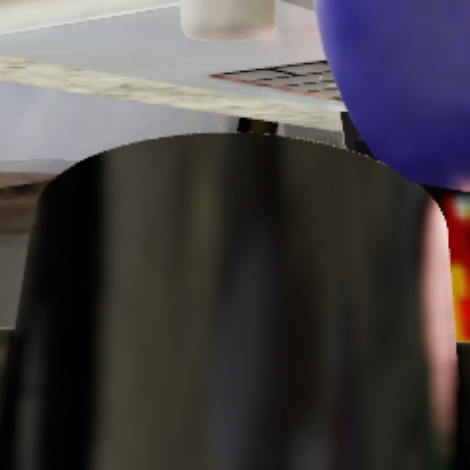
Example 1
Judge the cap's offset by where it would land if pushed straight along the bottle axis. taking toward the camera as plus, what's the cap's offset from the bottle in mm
-5 mm
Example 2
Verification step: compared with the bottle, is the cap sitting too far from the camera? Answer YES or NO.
YES
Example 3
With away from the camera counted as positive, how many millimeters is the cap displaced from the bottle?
5 mm
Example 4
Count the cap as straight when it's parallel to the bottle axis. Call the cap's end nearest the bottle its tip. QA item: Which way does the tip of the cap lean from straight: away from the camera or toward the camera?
The tip leans 26° away from the camera.
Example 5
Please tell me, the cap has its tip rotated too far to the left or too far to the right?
Too far to the right.
